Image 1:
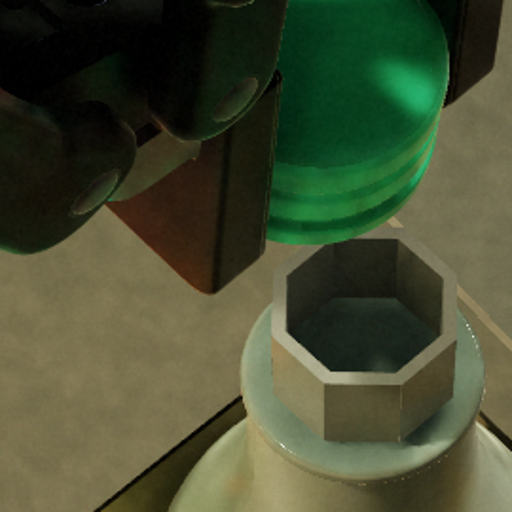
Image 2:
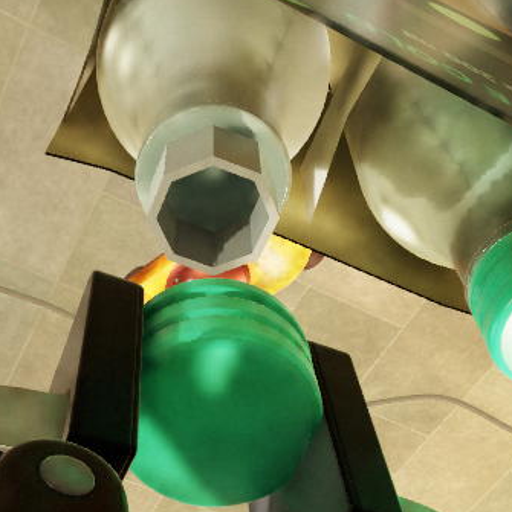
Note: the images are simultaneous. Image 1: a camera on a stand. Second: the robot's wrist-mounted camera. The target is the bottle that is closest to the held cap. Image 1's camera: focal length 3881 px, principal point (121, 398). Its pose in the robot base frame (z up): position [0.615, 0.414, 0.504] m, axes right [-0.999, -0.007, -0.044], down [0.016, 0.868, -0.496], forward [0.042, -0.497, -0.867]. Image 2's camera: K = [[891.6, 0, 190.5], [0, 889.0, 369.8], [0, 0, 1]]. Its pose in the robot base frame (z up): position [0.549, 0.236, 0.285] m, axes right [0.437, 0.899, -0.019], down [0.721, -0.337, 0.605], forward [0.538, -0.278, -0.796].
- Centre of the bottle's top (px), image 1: (365, 304)
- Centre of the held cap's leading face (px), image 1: (301, 130)
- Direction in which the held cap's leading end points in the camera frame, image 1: [-0.04, 0.42, 0.91]
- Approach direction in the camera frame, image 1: [0.04, 0.50, 0.87]
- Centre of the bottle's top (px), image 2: (212, 218)
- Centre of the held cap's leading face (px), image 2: (212, 363)
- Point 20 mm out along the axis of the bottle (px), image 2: (212, 287)
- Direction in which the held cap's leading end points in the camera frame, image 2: [-0.02, -0.51, 0.86]
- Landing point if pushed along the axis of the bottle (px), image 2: (212, 258)
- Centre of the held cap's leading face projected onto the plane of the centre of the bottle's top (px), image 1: (302, 280)

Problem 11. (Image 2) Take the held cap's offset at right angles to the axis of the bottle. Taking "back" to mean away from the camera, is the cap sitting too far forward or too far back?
too far back

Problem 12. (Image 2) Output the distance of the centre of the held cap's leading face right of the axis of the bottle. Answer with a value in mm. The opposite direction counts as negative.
0.0

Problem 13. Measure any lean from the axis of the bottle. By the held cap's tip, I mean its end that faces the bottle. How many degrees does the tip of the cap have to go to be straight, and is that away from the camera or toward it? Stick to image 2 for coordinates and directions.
7°, toward the camera

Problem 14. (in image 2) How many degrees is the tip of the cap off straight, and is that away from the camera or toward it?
7°, away from the camera

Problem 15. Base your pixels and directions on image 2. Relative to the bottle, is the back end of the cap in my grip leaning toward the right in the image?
Yes

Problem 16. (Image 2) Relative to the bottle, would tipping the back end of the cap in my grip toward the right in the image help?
No
